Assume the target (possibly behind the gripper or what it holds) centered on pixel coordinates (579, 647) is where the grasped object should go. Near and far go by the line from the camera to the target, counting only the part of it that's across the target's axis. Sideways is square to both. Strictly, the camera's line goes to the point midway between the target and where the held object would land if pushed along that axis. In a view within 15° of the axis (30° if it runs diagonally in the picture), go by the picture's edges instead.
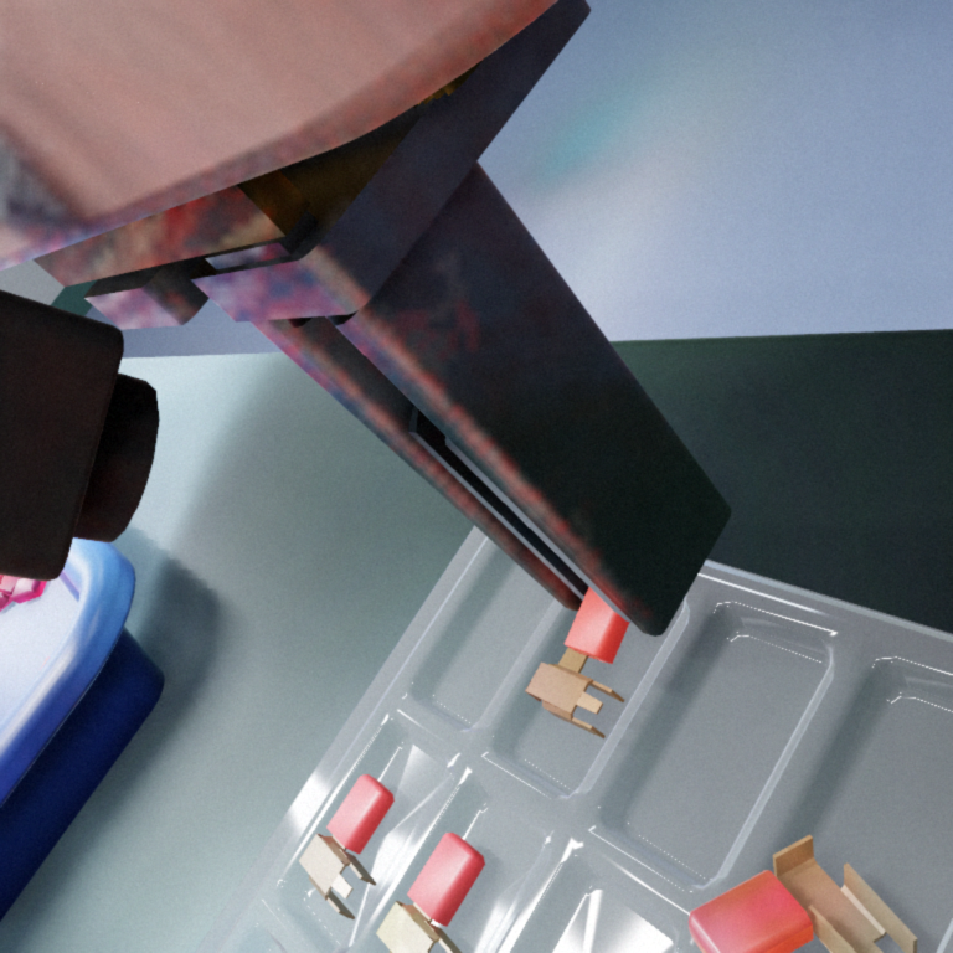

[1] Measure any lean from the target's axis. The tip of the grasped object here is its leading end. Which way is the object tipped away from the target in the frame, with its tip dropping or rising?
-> rising

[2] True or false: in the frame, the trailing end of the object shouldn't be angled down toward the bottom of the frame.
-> True

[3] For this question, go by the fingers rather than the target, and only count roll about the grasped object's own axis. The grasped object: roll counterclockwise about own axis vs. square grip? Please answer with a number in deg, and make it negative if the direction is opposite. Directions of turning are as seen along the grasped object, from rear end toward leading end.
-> 0

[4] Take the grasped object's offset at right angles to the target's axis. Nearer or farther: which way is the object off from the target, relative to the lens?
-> Nearer

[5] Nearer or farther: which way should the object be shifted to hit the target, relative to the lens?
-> Farther

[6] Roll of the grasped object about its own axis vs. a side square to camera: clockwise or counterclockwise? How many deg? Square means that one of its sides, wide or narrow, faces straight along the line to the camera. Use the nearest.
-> counterclockwise, 10 degrees
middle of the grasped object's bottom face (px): (611, 625)
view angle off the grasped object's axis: 44 degrees
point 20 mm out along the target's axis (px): (502, 584)
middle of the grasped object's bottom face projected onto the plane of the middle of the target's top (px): (629, 641)
